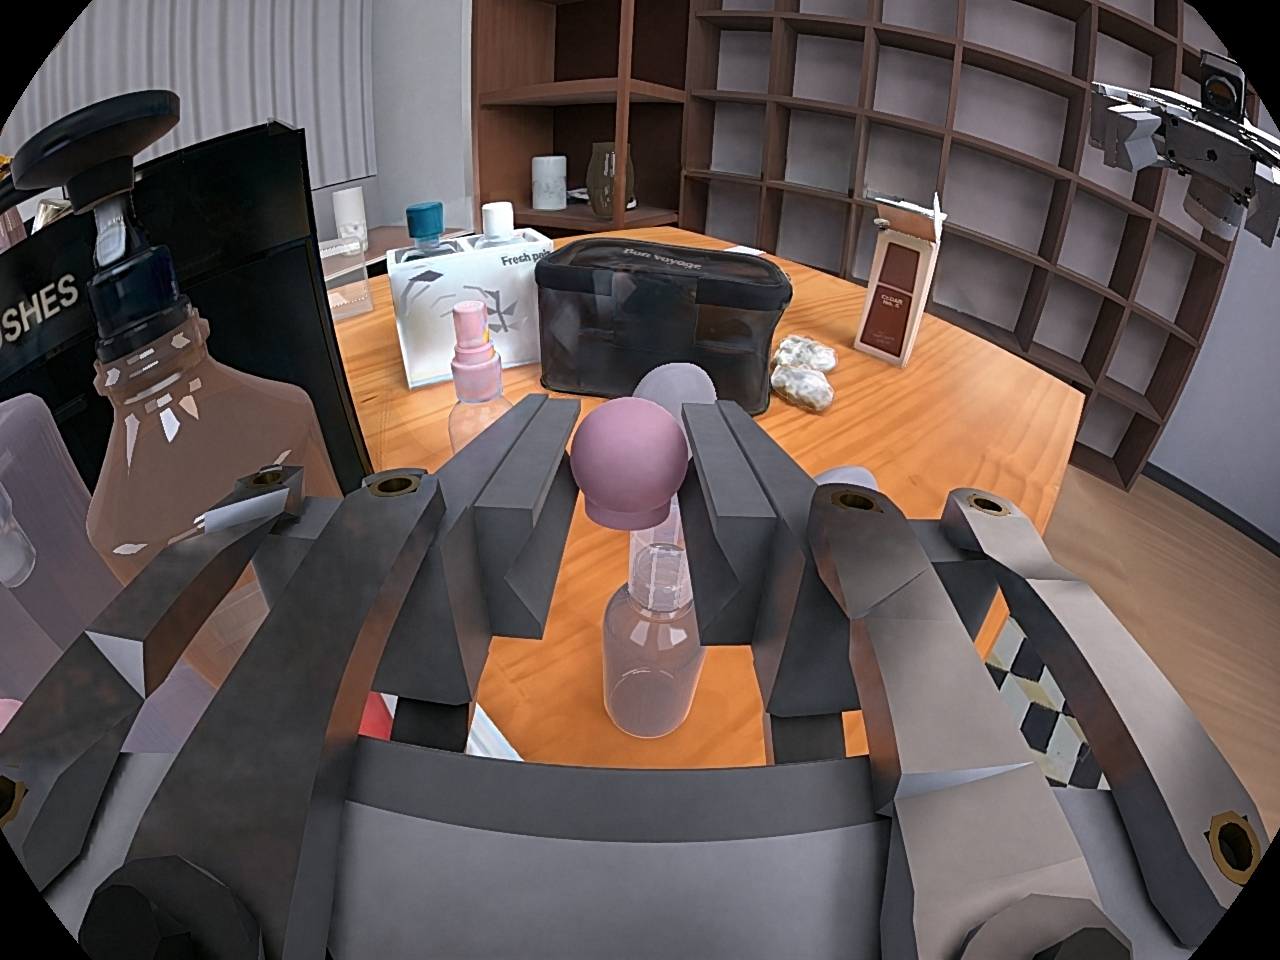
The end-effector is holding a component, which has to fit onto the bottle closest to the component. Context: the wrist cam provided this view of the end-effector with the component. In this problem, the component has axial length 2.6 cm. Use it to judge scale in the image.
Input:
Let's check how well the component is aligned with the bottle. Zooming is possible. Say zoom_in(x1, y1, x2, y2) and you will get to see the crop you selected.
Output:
zoom_in(460, 370, 760, 670)
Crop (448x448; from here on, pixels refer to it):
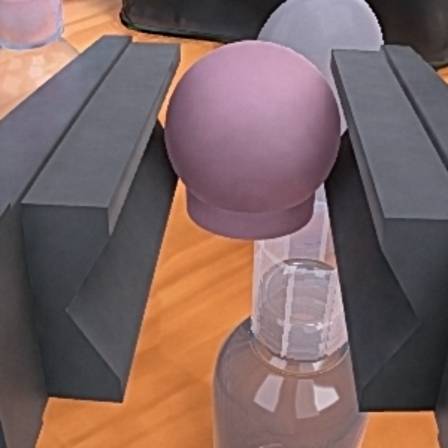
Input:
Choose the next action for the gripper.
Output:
Tilt the component's upper end 13 degrees toward the camera, pivoting on its lower end. Move the component 9.7 mm right and 0.7 mm away from the camera. Then slide it straight on.
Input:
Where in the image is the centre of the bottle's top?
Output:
x=311, y=235
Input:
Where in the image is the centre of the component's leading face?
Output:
x=249, y=208
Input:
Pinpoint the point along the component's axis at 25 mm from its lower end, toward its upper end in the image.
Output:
x=255, y=49
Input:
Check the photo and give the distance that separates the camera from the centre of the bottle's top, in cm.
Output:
11.8 cm
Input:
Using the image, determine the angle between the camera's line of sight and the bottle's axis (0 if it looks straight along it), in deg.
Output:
46 degrees
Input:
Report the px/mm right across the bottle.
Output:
6.4
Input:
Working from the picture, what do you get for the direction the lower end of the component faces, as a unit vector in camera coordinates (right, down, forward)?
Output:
[-0.04, 0.90, 0.43]
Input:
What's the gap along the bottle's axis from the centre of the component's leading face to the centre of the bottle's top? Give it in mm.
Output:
5.3 mm
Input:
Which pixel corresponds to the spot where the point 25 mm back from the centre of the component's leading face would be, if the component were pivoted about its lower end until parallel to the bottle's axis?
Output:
x=255, y=66
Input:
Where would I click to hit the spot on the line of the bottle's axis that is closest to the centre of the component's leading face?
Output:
x=313, y=209
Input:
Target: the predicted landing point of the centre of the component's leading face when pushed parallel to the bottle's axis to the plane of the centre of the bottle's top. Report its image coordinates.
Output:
x=248, y=233
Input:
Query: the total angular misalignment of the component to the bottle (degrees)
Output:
13 degrees
